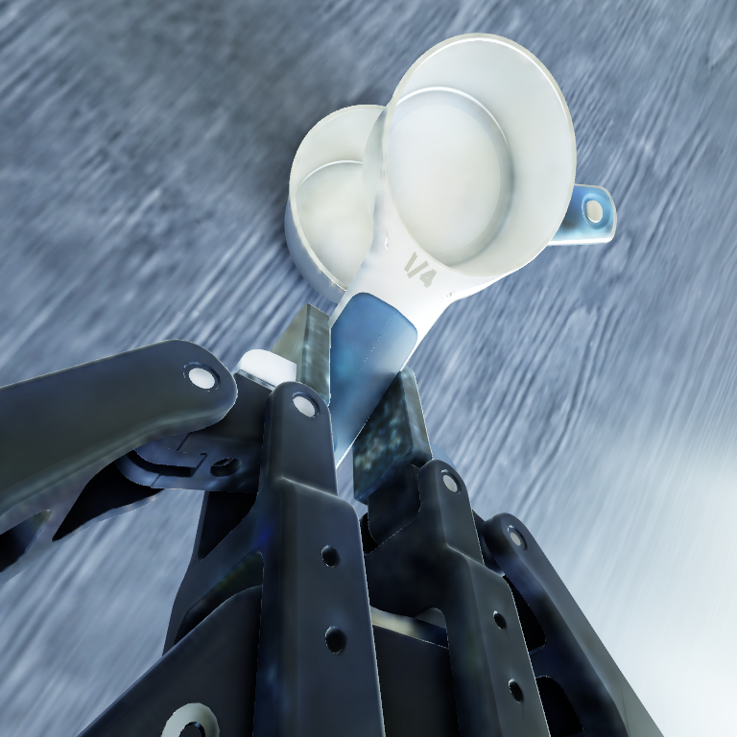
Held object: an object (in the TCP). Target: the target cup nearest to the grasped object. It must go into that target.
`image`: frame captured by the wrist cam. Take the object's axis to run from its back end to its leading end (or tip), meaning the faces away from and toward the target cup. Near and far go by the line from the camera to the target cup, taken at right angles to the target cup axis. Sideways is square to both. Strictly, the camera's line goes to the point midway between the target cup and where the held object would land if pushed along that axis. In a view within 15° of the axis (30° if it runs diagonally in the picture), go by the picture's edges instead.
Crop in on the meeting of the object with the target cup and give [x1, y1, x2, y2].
[240, 0, 670, 430]
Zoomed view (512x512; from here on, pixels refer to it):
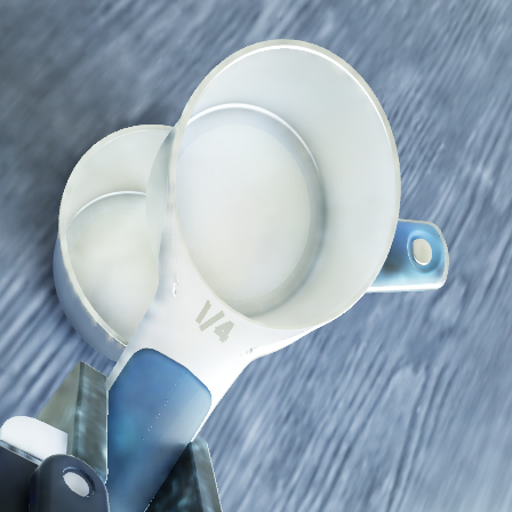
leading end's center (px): (239, 216)
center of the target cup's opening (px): (179, 245)
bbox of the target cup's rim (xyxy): [65, 130, 275, 358]
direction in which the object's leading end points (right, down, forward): [-0.34, -0.21, 0.92]
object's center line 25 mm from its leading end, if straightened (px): (299, 166)
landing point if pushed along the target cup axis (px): (224, 229)
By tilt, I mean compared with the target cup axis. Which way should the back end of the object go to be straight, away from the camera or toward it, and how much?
Away from the camera, 11 degrees.
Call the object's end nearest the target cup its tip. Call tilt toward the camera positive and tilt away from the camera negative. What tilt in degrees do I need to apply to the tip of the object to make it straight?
+11°
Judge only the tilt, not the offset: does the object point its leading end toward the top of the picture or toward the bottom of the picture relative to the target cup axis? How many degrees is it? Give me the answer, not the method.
up, 9 deg
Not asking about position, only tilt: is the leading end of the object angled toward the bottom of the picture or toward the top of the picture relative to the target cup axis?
up
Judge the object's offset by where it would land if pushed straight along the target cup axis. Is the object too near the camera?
No
